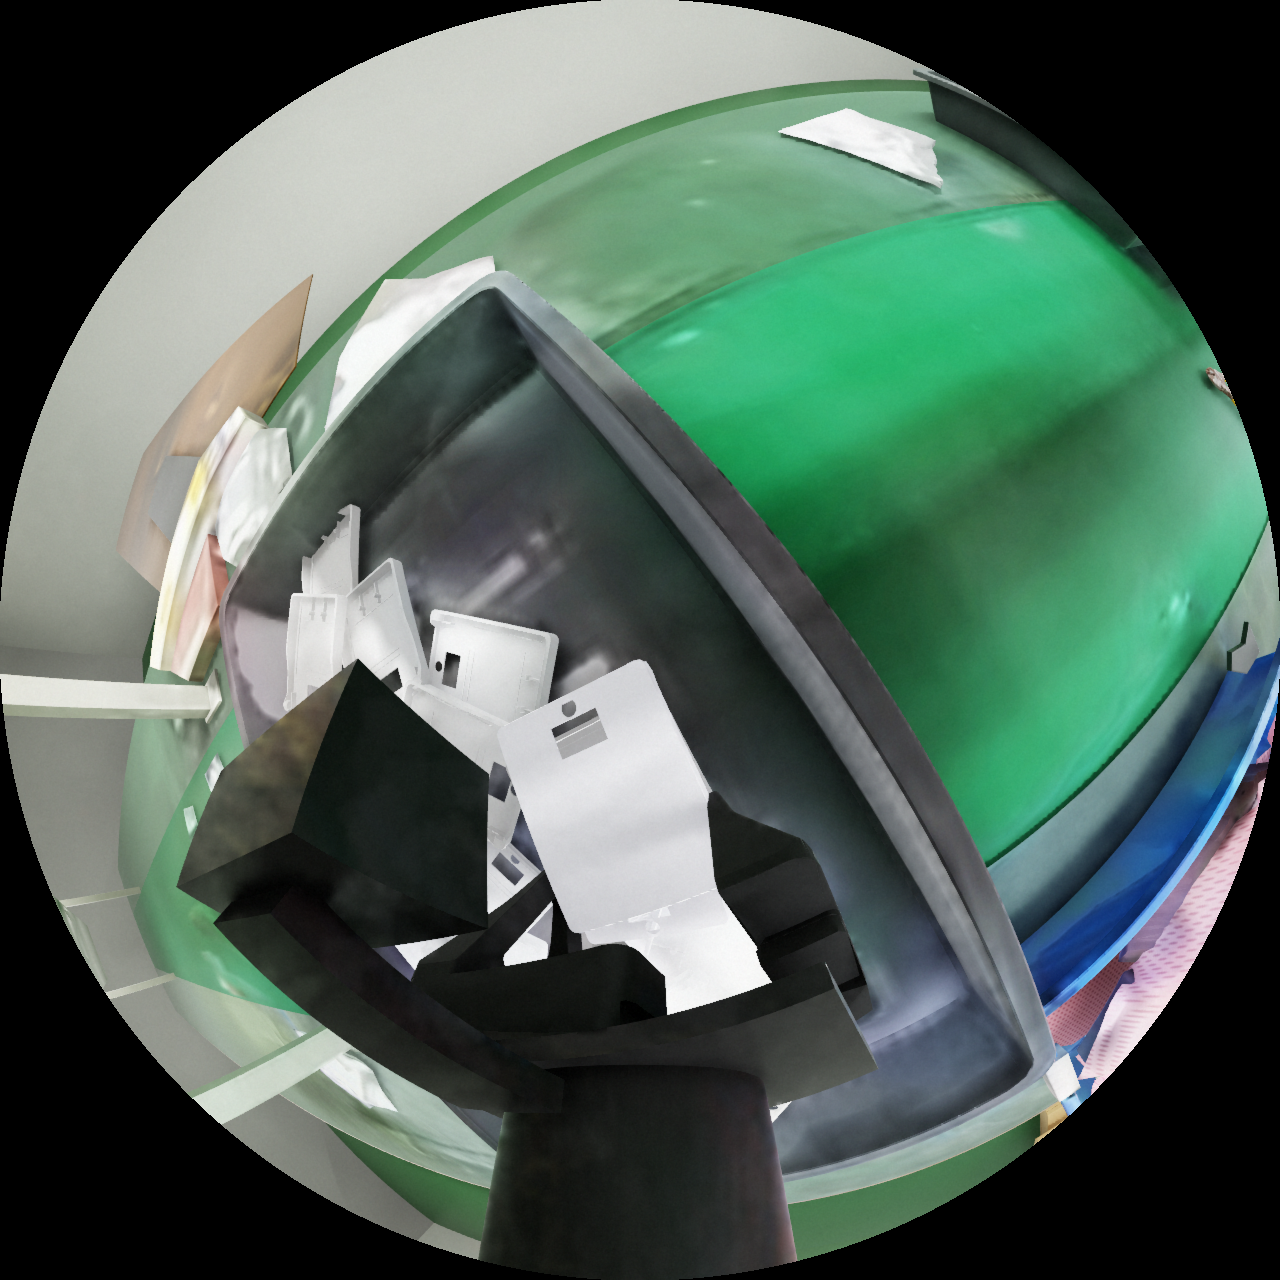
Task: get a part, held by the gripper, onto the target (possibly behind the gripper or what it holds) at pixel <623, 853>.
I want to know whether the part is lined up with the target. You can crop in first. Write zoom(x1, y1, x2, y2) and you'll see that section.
zoom(330, 430, 980, 1080)
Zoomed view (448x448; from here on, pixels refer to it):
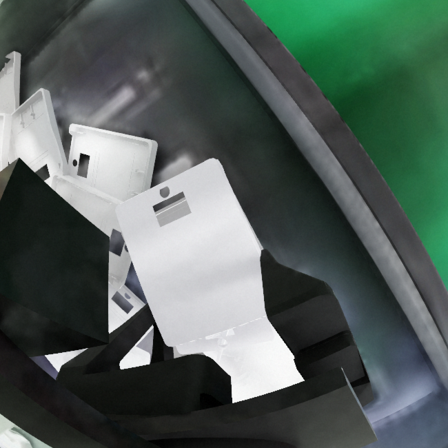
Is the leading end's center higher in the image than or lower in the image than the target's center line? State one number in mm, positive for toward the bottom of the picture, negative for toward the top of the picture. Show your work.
Leading end at (195, 255), target at (202, 291)
Gap along the axis ≈ 13.4 mm
Pushed straight on, it lands at (203, 249)
Its miss has a component of 42.2 px toward the top of the picture
Scale that way ≈ 1.54 px/mm
Offset = 42.2 / 1.54 = 27.4 mm
=> -27.4
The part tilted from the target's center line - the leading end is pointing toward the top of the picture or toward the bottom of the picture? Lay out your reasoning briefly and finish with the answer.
Leading end at (195, 255)
10 mm back along its center line: (189, 256)
If it were straight, that would be at (189, 260)
The difference has a component of 3.7 px toward the top of the picture
At about 1.82 px/mm, that's 3.7 / 1.82 = 2.0 mm
Its tail end leans asin(2.0 / 10) = 12° that way, so its leading end points toward the bottom of the picture
=> Down
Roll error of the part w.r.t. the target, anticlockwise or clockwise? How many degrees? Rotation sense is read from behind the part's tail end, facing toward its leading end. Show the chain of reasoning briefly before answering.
Across its leading end, its midline runs from (168, 185) to (227, 326)
Matched to the target, that would run from (176, 182) to (217, 329)
So it's rolled about 7° anticlockwise
=> Anticlockwise, 7°
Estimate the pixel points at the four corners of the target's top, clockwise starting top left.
(132, 238), (230, 208), (277, 340), (178, 355)
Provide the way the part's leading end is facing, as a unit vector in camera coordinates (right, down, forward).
[0.26, 0.28, 0.92]
